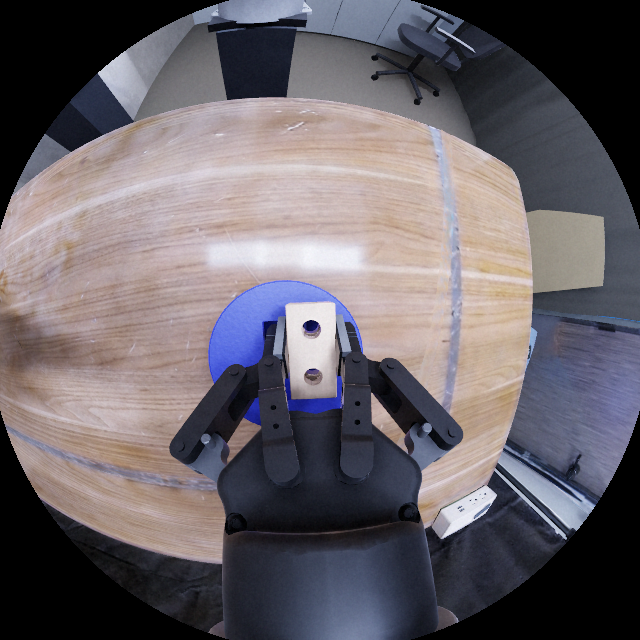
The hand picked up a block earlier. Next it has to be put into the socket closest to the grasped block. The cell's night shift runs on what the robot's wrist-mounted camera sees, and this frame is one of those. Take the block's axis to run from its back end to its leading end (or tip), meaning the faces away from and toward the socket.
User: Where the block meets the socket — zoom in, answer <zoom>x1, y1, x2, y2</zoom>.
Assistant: <zoom>200, 250, 400, 450</zoom>
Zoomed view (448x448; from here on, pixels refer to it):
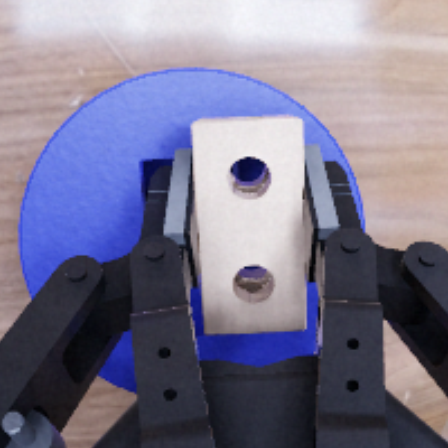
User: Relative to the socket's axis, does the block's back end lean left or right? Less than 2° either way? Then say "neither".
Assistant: left
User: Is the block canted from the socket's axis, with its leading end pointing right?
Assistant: yes
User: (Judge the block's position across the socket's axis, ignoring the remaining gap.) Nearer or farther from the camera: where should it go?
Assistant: farther
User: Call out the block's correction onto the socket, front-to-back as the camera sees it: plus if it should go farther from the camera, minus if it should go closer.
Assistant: +7.5 mm
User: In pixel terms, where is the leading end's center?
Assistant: (248, 209)
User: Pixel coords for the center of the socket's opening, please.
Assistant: (194, 251)
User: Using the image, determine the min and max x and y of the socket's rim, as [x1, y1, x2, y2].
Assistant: [139, 154, 247, 339]
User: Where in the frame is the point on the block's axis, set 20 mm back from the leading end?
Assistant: (250, 224)
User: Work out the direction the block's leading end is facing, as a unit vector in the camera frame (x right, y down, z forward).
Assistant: [-0.06, -0.11, 0.99]
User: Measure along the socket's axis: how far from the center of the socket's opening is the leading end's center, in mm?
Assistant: Unclear at this size: roughly 0 to 15 mm. A closer look would settle it.
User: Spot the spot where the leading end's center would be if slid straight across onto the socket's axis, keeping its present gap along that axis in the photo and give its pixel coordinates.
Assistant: (195, 254)
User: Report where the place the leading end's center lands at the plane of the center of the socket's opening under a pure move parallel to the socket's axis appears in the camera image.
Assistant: (247, 207)
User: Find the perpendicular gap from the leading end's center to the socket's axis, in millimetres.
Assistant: 23.0
